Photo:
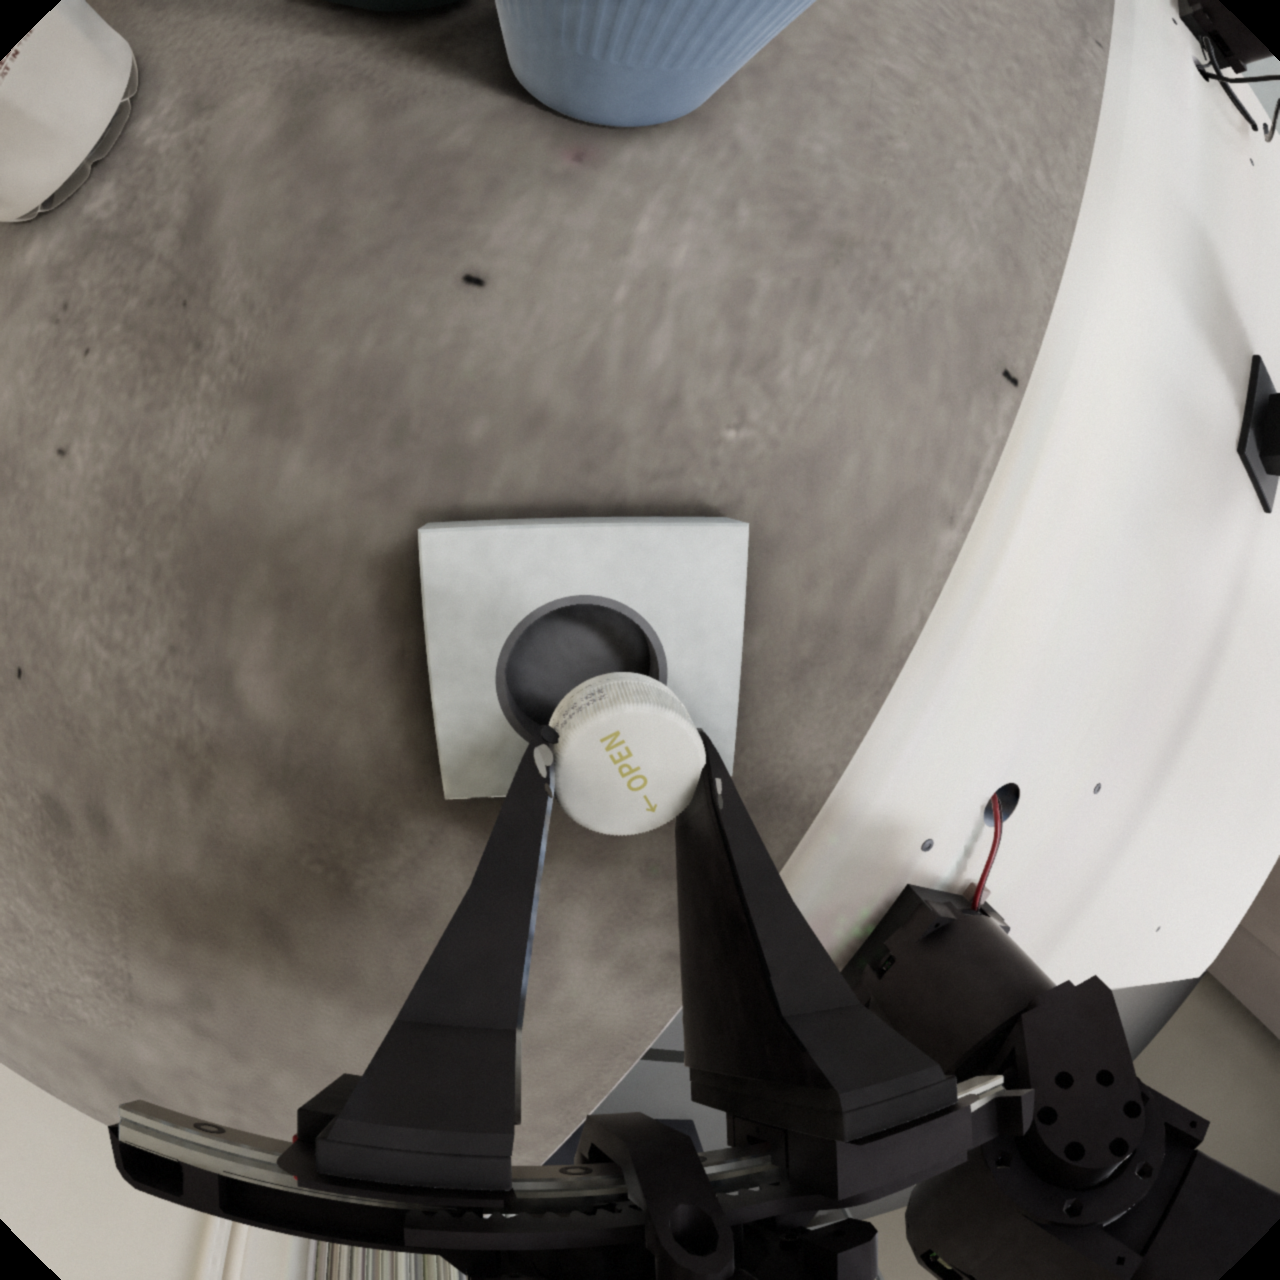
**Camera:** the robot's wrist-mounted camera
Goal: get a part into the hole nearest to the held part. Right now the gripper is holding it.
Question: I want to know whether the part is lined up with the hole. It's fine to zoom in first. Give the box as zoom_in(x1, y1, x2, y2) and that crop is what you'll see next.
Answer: zoom_in(430, 550, 800, 920)
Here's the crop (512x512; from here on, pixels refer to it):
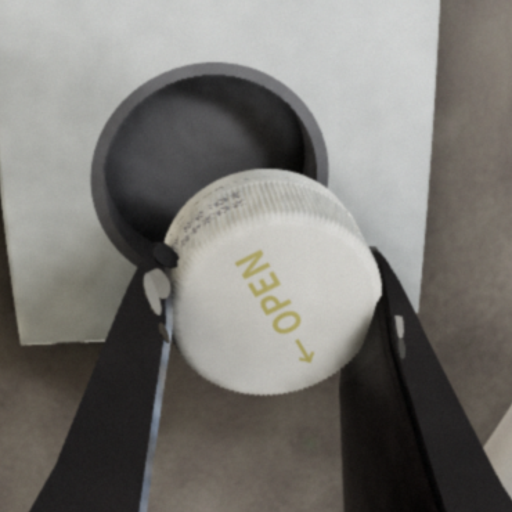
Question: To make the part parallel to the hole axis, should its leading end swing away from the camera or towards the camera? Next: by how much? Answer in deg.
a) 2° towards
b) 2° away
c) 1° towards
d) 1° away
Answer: b
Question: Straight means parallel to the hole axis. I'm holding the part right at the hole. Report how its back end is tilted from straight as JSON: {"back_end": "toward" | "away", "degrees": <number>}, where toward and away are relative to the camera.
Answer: {"back_end": "away", "degrees": 2}
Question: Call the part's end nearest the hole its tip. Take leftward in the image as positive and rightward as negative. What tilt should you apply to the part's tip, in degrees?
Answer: 2°
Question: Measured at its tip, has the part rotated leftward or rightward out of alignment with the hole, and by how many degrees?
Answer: Rightward, 2°
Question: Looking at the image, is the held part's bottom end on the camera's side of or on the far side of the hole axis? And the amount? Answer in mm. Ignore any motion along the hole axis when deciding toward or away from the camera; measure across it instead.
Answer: 9.7 mm to the far side
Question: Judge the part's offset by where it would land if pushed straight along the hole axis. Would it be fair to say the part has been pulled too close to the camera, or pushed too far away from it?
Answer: pushed
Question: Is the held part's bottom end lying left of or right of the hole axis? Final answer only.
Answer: Right
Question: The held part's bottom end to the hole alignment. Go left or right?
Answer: Left
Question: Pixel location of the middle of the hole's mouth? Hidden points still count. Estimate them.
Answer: x=211, y=180
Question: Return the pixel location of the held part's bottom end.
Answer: x=260, y=259
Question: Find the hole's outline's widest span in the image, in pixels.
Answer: 215
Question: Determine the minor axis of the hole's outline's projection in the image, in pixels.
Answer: 200
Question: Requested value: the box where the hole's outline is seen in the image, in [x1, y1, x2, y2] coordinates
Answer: [103, 74, 317, 277]
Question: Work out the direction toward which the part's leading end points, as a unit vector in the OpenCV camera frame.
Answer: [-0.19, -0.33, 0.93]
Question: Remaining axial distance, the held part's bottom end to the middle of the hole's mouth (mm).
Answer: 12.7 mm
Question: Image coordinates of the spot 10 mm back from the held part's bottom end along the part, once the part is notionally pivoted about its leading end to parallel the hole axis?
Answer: x=272, y=290
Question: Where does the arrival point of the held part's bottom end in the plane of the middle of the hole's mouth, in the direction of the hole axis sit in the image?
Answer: x=247, y=226
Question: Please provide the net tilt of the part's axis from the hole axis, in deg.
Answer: 3
